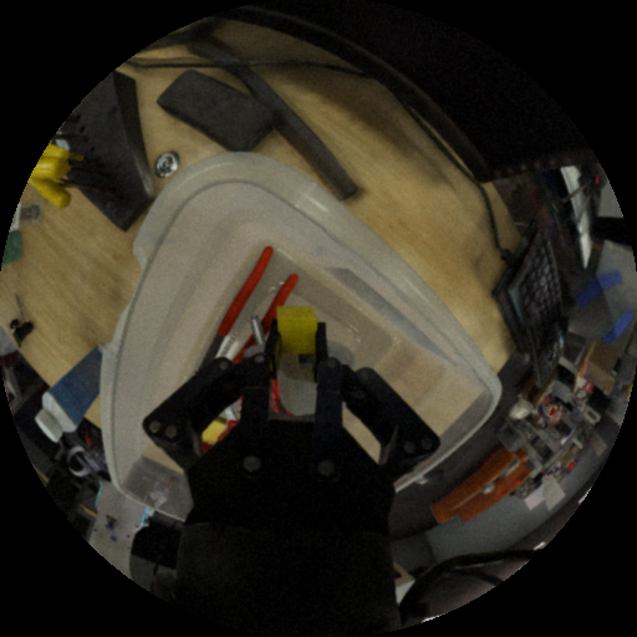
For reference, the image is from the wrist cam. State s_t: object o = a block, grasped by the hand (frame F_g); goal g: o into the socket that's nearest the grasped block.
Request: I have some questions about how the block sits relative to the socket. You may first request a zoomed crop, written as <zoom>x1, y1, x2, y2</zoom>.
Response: <zoom>250, 260, 400, 410</zoom>
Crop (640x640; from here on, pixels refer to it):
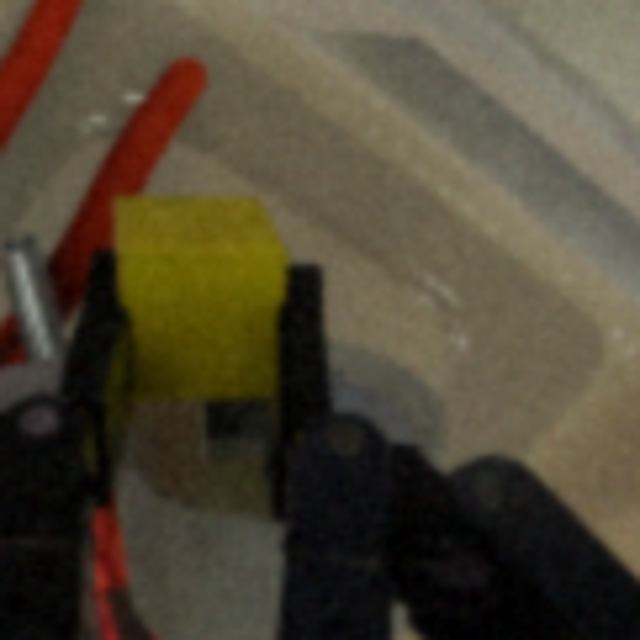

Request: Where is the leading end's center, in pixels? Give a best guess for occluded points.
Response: (189, 361)

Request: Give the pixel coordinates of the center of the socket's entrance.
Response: (276, 412)

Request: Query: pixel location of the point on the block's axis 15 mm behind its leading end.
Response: (193, 280)

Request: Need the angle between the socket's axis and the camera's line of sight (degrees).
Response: 57

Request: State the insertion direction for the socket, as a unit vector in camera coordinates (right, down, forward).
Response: [0.00, 0.92, 0.39]

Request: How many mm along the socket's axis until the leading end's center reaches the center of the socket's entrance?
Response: 10 mm

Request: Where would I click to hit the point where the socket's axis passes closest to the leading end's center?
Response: (276, 360)

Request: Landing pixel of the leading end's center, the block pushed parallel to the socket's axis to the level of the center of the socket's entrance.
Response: (192, 413)

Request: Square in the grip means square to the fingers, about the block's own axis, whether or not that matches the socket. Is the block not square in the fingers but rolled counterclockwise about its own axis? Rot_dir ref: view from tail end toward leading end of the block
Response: yes

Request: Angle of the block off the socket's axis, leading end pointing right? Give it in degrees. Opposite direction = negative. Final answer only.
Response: -5

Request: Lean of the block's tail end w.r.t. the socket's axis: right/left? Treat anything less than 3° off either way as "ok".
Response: right

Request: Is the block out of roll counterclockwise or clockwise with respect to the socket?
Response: counterclockwise

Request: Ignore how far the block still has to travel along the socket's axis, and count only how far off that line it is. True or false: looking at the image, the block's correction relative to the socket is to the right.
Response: True

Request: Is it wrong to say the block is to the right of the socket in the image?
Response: Yes

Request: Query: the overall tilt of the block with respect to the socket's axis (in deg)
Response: 5
